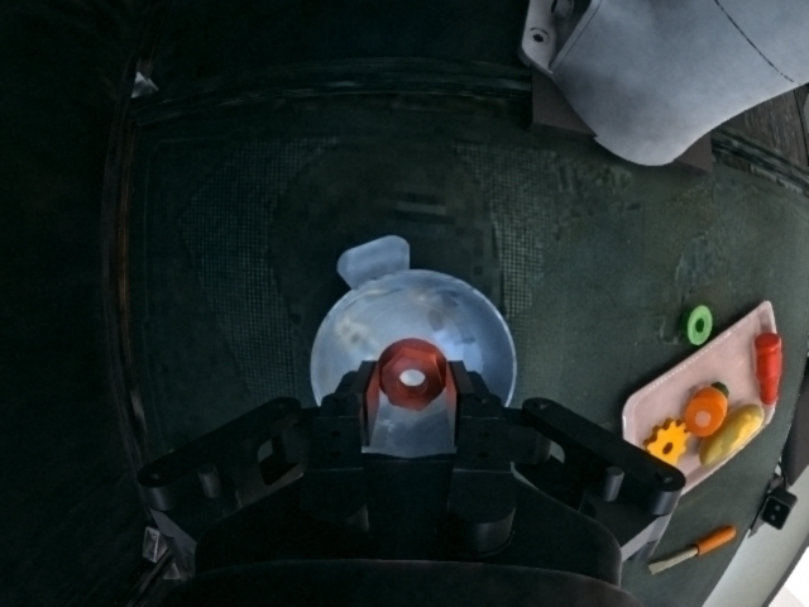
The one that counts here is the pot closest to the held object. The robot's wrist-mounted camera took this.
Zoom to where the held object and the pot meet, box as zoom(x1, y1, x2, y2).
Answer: zoom(190, 100, 640, 550)
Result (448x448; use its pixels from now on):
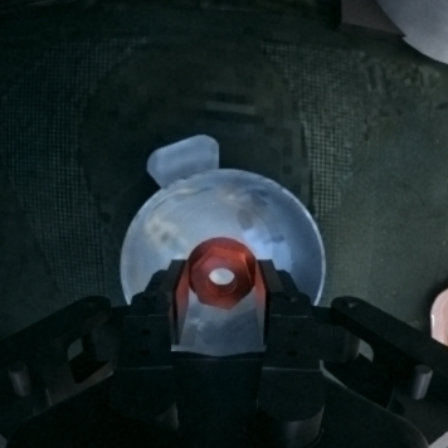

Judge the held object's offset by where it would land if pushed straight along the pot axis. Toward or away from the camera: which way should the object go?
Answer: Away from the camera

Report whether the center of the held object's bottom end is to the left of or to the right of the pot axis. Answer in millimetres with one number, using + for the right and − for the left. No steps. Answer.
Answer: -0.7

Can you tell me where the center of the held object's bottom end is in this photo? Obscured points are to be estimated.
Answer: x=221, y=271

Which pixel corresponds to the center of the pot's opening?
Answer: x=223, y=275

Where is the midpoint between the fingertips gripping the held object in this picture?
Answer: x=221, y=285

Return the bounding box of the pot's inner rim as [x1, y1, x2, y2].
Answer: [123, 172, 322, 361]

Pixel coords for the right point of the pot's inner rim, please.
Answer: x=322, y=268

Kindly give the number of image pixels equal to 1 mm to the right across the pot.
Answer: 1.8

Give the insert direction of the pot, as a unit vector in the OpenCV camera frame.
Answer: [0.01, -0.11, 0.99]

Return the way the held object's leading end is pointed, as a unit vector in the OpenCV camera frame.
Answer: [0.03, -0.18, 0.98]

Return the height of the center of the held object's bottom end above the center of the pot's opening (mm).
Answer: 31.0 mm

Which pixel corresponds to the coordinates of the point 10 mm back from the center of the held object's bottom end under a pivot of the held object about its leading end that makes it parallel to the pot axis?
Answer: x=222, y=278

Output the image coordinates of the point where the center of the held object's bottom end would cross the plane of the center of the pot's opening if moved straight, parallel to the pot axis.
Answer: x=220, y=254
